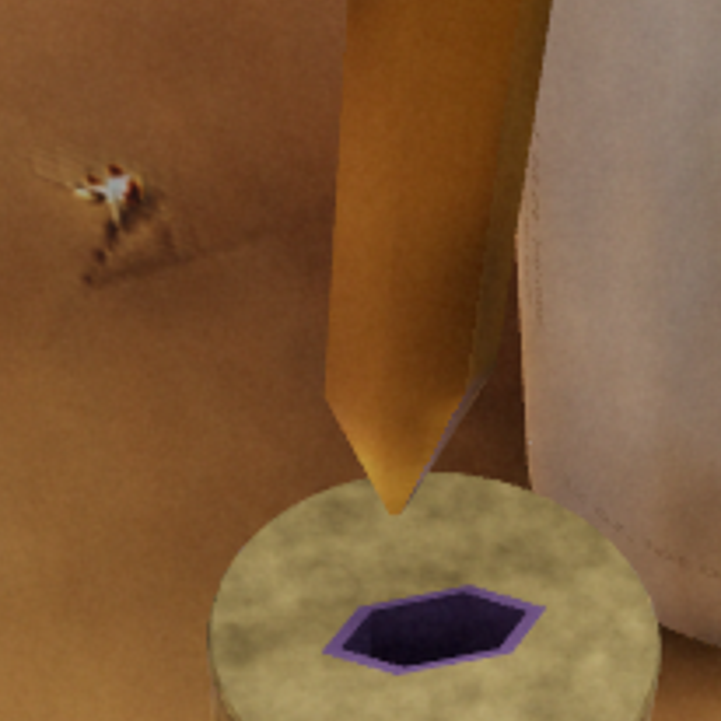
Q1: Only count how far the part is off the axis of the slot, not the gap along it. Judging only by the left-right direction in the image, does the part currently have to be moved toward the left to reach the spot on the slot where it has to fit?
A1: No
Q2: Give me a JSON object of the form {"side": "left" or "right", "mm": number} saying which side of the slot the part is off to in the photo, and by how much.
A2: {"side": "left", "mm": 3.4}
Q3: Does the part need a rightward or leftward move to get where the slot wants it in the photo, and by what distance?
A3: Rightward, 3.4 mm
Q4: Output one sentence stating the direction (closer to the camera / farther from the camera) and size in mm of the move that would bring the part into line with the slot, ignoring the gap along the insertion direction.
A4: Move it 2.3 mm closer to the camera.
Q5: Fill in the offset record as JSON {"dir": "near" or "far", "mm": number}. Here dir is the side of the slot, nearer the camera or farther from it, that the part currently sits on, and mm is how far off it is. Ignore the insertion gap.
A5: {"dir": "far", "mm": 2.3}
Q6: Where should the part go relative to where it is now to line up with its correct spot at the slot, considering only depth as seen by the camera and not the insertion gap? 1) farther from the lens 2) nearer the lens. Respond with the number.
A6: 2
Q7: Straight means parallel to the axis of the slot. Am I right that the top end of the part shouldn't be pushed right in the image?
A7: Yes
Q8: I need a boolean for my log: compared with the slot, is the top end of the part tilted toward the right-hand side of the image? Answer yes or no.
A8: yes
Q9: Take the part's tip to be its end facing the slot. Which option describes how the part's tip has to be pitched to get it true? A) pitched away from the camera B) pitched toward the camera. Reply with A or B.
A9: B
